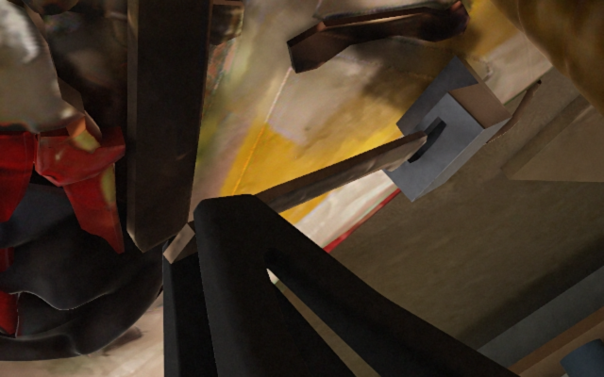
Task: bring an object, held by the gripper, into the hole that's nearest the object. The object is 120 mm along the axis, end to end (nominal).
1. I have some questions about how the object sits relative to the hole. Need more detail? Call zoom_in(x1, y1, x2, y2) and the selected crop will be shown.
zoom_in(320, 50, 490, 220)
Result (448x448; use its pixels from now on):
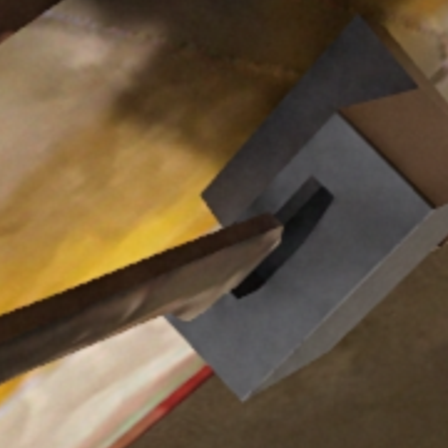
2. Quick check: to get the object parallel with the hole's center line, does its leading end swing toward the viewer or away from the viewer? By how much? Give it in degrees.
0 degrees
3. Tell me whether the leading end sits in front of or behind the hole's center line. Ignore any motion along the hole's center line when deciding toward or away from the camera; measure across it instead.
Behind
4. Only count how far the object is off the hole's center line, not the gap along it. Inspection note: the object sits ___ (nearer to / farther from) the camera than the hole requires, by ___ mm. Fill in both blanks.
Farther from, 2.8 mm
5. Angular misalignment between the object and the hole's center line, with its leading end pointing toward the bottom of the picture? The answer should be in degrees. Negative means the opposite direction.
0
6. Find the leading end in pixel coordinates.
[256, 254]
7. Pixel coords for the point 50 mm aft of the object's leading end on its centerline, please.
[73, 333]
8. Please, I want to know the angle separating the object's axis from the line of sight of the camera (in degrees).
24 degrees
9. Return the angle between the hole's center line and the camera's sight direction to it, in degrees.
23 degrees
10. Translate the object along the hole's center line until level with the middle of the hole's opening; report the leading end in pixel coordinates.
[259, 253]
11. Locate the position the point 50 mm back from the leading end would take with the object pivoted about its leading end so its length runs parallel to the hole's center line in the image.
[74, 329]
